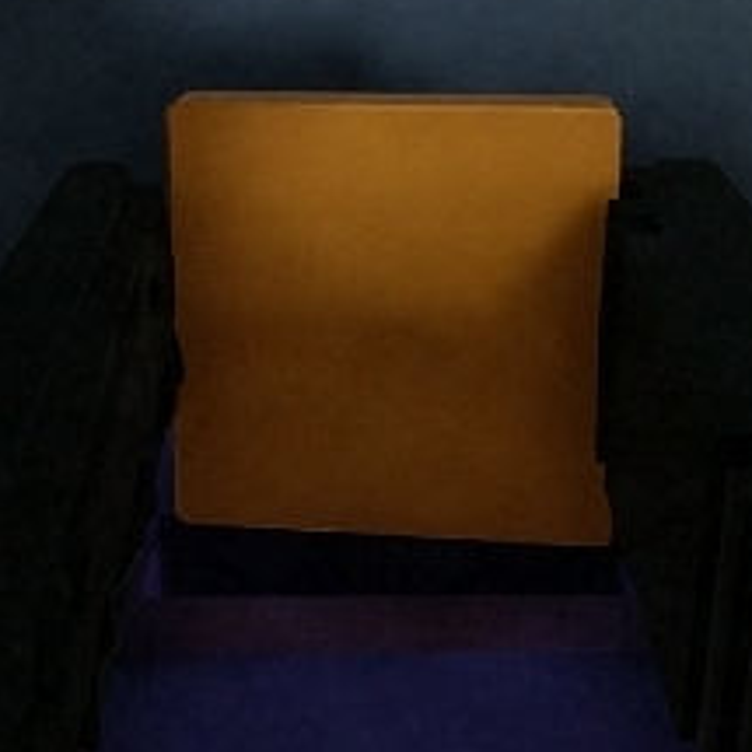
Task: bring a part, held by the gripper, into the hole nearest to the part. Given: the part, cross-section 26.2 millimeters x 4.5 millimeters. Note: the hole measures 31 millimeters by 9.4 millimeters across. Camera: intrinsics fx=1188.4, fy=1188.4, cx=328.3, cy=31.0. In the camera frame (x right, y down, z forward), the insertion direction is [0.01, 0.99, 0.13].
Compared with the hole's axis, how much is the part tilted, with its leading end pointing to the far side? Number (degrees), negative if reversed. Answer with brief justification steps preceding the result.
If it were straight, the part would be seen about 60° from end-on
It's seen about 61° from end-on
Its rear end leans 61 - 60 = 1° to the far side, so its leading end points to the near side
Final answer: -1
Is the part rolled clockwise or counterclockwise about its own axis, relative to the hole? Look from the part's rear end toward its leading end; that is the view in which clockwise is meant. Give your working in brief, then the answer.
Across its leading end, its midline runs from (183, 506) to (608, 530)
Matched to the hole, that would run from (179, 519) to (604, 516)
So it's rolled about 7° clockwise
Final answer: clockwise
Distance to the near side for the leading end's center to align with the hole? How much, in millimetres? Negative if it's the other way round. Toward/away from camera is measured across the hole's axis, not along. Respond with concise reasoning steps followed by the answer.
Leading end at (391, 518), hole at (395, 551)
Gap along the axis ≈ 3.3 mm
Pushed straight in, it lands at (391, 567)
Its miss has a component of 16.2 px to the near side
Scale that way ≈ 9.06 px/mm
Offset = 16.2 / 9.06 = 1.8 mm
Final answer: -1.8
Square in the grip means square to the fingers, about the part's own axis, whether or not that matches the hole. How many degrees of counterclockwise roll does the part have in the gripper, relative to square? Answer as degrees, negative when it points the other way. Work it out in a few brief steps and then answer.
Across its leading end, its midline runs from (183, 506) to (608, 530)
Square in the fingers, that would run from (179, 517) to (604, 518)
So it's rolled about 6° clockwise
Final answer: -6
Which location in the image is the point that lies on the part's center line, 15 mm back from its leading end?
(390, 282)
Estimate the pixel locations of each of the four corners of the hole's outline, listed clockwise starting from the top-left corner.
(161, 513), (622, 512), (660, 595), (139, 596)
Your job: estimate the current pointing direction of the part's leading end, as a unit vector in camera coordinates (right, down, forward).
[0.01, 0.99, 0.12]
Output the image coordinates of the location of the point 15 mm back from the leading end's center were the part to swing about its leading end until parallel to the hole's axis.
(391, 283)
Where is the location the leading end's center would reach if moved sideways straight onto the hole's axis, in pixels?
(395, 503)
